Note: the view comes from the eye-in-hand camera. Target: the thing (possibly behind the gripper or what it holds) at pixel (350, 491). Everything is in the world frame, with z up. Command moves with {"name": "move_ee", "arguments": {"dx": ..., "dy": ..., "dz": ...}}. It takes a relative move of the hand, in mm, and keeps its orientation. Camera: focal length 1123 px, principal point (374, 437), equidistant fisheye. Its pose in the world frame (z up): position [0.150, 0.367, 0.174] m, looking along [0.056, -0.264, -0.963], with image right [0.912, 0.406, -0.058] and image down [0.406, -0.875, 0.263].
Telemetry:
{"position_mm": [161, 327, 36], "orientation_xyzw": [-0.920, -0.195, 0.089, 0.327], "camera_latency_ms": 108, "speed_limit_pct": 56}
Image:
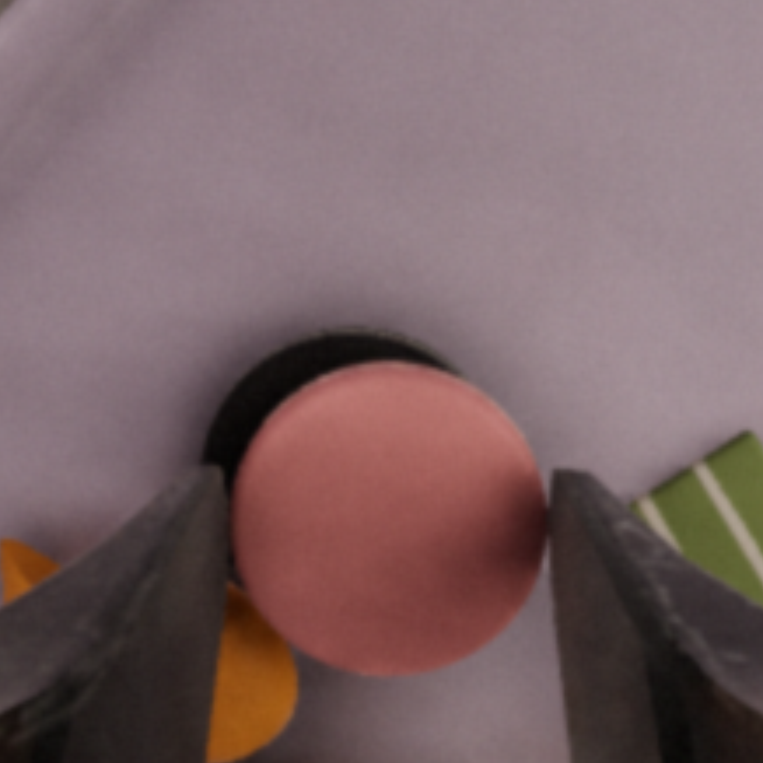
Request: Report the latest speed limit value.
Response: 56%
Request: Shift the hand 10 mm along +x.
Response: {"name": "move_ee", "arguments": {"dx": 10, "dy": 0, "dz": 0}}
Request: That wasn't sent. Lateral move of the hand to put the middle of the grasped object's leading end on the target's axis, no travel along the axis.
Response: {"name": "move_ee", "arguments": {"dx": -6, "dy": -1, "dz": 0}}
